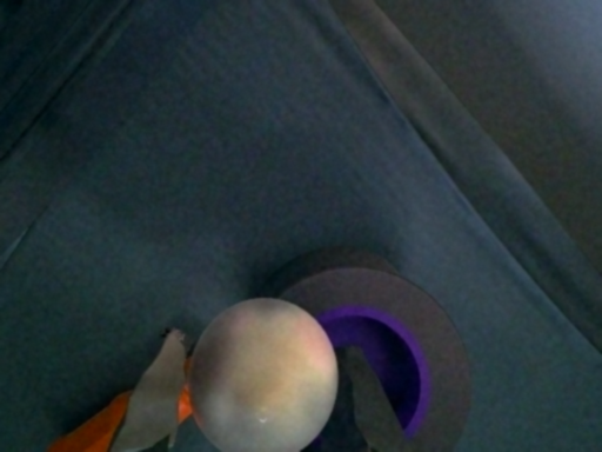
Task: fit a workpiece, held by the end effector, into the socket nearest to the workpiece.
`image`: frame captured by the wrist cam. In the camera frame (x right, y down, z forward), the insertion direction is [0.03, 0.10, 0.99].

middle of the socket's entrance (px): (355, 382)
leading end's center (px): (264, 371)
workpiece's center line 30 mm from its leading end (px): (258, 406)
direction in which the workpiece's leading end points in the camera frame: [-0.03, 0.08, 1.00]
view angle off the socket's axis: 14 deg
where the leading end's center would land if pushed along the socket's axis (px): (271, 358)
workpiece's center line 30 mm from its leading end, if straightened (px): (248, 403)

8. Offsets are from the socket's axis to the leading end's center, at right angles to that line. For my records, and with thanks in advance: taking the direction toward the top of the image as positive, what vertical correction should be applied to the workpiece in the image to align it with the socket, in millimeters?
-7 mm

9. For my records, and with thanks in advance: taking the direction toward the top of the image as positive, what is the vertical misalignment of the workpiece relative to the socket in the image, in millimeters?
+7 mm

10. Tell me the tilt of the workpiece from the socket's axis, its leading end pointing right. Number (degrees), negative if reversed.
-4

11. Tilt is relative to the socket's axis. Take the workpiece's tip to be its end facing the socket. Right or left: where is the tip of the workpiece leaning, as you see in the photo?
left

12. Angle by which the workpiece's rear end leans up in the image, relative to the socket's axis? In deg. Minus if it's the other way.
-1
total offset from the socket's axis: 26 mm
